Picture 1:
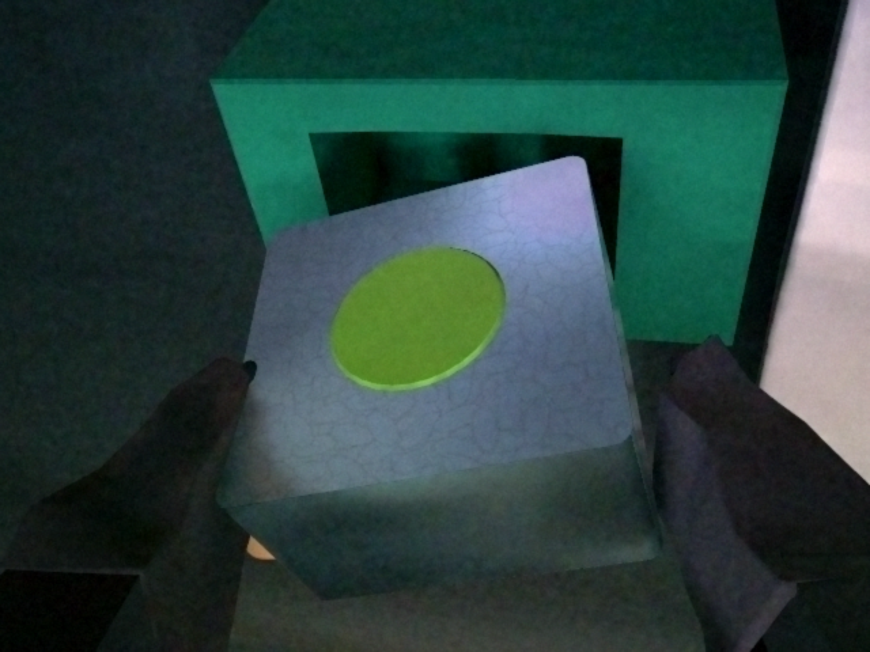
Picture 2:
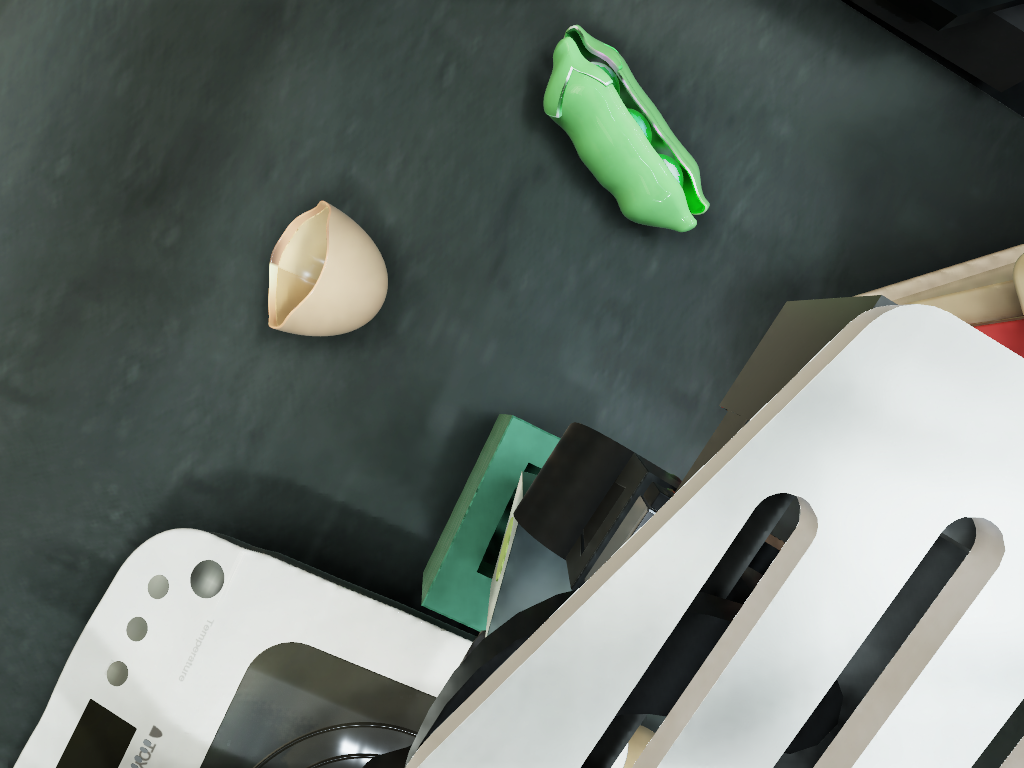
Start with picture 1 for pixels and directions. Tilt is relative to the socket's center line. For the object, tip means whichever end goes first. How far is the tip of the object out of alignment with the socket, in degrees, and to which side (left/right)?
11 degrees, left

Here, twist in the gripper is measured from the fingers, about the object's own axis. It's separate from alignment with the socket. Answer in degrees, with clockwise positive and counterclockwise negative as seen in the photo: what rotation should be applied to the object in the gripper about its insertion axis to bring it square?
+16°

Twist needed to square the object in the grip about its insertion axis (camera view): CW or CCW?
CW

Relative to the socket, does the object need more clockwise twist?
Yes.

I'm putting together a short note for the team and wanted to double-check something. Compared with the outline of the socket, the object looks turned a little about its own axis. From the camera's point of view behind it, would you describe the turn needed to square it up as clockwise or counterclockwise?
Clockwise

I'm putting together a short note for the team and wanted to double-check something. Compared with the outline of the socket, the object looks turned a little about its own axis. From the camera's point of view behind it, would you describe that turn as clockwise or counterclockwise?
Counterclockwise
